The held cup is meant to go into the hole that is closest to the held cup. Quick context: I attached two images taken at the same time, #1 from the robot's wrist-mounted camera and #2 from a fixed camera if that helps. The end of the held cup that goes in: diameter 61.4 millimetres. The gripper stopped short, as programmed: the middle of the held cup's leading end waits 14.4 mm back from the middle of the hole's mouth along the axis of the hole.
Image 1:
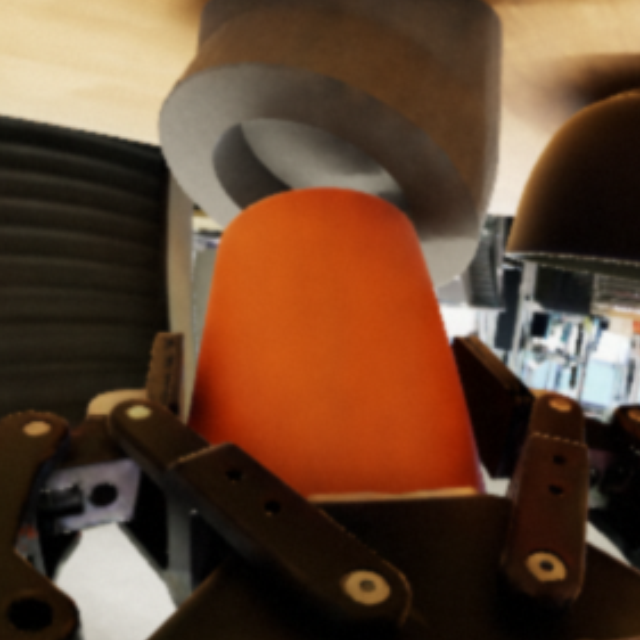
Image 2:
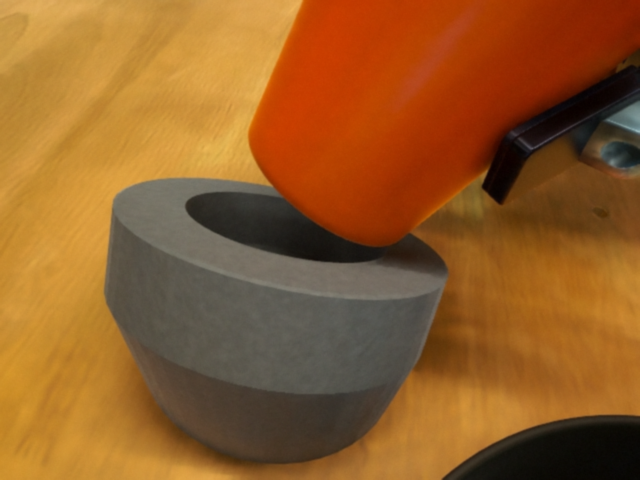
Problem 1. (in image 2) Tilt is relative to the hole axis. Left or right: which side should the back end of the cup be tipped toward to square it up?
Left

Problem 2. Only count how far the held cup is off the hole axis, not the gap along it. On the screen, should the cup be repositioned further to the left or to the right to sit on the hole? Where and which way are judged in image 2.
It should be repositioned further to the left.

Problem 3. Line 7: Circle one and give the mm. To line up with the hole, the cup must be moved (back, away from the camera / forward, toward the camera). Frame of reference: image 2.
Back, away from the camera, 2.8 mm

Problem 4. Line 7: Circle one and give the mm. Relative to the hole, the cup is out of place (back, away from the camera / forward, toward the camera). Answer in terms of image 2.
Forward, toward the camera, 2.8 mm

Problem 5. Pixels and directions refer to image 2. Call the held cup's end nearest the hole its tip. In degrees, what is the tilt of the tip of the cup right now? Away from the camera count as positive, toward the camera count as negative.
+14°
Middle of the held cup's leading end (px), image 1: (317, 240)
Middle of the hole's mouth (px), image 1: (309, 197)
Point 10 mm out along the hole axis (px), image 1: (297, 223)
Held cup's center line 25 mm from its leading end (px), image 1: (322, 319)
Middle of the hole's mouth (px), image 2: (289, 221)
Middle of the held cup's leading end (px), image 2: (323, 186)
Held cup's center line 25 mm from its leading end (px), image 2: (373, 121)
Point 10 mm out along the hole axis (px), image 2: (296, 192)
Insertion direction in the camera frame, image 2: [-0.23, 0.93, 0.29]
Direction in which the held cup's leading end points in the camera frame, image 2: [-0.56, 0.69, 0.45]
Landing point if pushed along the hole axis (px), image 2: (312, 229)
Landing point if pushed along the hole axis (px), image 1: (334, 202)

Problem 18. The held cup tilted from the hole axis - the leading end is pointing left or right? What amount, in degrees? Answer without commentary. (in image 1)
25 deg left

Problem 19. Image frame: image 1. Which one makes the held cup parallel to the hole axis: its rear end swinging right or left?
Left
